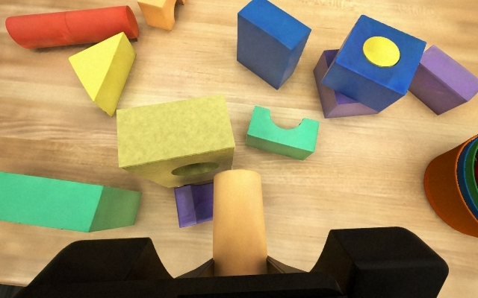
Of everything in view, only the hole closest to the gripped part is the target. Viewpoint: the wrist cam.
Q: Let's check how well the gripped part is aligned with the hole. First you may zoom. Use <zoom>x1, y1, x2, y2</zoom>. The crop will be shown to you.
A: <zoom>120, 108, 310, 298</zoom>
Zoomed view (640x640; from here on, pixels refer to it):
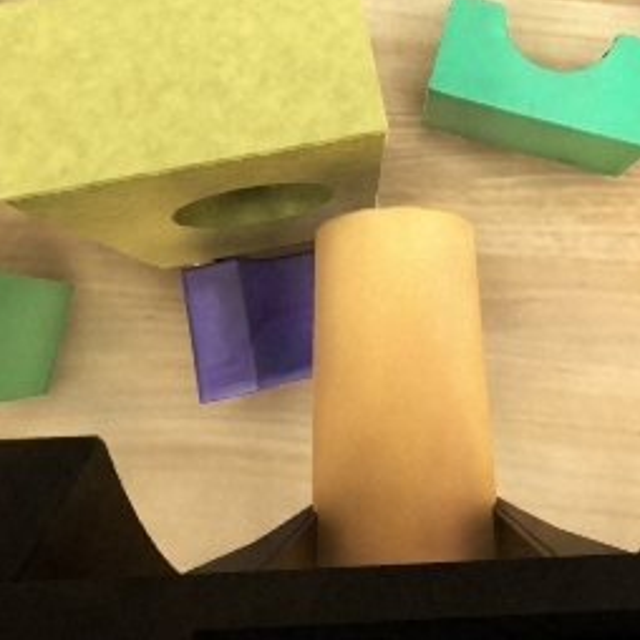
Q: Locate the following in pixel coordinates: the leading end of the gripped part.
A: (393, 230)
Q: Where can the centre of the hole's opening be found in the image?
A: (255, 207)
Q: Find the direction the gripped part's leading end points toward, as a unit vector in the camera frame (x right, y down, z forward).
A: [-0.03, -0.91, 0.41]
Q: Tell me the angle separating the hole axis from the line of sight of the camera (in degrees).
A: 77°
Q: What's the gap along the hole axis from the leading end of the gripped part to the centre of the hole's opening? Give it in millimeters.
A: 14 mm
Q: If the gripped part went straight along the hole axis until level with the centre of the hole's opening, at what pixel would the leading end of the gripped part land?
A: (382, 175)
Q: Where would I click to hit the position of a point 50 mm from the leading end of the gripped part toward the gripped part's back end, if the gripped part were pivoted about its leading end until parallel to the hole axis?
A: (439, 447)
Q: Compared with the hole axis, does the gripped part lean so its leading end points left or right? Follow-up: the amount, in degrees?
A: right, 11°
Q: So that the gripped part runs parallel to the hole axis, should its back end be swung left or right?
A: right
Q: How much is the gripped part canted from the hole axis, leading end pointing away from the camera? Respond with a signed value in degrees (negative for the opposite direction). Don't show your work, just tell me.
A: +7
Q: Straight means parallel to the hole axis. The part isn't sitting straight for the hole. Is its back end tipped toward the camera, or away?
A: Toward
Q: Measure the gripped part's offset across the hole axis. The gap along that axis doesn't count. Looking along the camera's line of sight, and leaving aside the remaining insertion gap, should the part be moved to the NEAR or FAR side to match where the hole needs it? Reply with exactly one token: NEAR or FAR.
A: FAR
